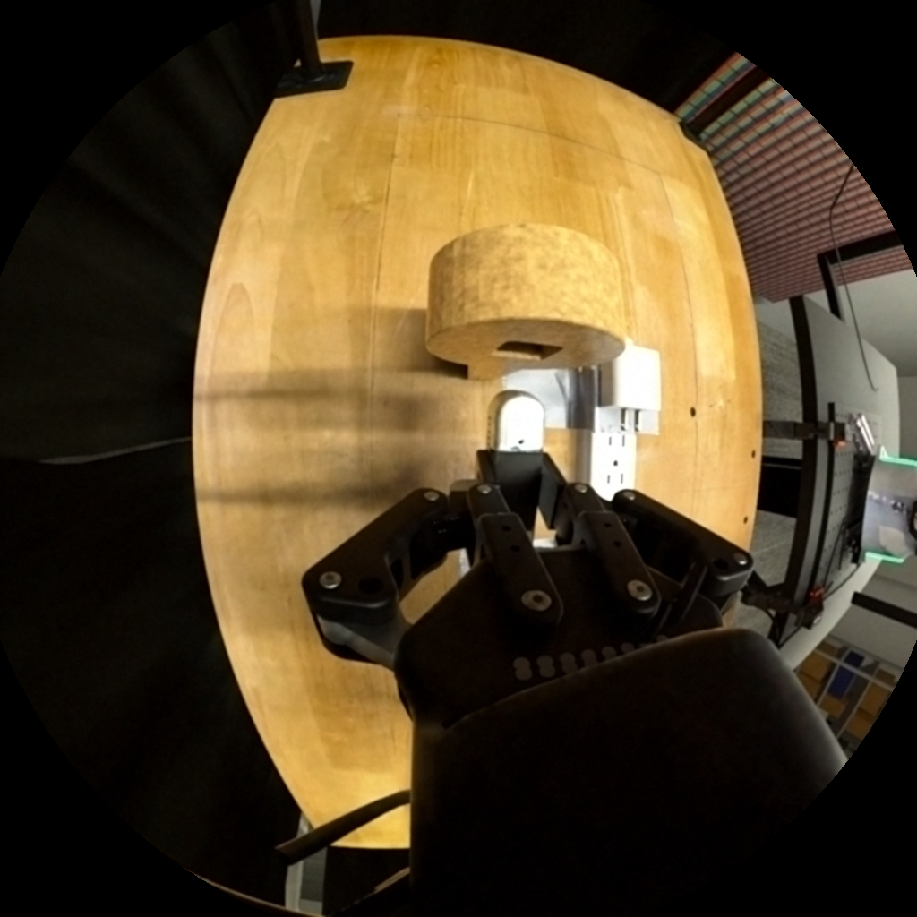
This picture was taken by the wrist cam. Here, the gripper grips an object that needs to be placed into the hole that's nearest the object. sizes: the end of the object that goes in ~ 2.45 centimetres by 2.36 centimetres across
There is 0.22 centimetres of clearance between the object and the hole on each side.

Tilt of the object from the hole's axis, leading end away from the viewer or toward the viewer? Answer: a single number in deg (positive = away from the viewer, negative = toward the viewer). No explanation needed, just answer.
-9
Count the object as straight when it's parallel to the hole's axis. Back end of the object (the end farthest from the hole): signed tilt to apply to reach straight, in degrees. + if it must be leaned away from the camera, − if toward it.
-9°
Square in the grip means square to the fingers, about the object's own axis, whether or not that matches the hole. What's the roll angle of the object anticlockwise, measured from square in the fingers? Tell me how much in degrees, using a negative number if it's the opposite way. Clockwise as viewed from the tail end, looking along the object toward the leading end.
0
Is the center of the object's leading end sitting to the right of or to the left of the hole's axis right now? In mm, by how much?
4.4 mm left
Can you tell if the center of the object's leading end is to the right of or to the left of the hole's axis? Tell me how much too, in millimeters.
4.4 mm left
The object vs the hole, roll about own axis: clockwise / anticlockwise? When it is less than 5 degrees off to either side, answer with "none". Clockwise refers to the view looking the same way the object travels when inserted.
Anticlockwise
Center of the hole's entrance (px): (526, 351)
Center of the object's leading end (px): (516, 389)
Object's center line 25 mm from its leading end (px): (514, 443)
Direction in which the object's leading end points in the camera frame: [0.03, -0.97, -0.23]
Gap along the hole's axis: 18.3 mm
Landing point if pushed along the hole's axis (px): (517, 351)
